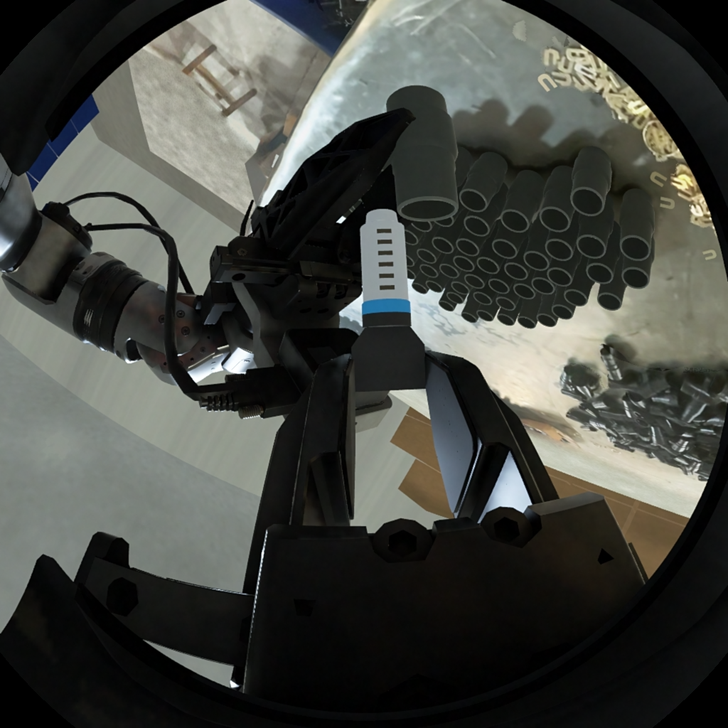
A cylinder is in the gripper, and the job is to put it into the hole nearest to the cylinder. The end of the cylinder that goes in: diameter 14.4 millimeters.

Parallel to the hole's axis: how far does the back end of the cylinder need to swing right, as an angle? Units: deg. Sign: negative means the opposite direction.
-0.4
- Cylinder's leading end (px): (381, 214)
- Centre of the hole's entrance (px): (428, 211)
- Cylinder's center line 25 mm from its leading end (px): (385, 286)
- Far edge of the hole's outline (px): (427, 220)
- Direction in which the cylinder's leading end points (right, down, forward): [-0.04, -1.00, -0.05]
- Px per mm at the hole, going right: 2.9
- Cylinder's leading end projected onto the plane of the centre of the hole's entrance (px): (381, 211)
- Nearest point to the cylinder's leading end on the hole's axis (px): (428, 214)
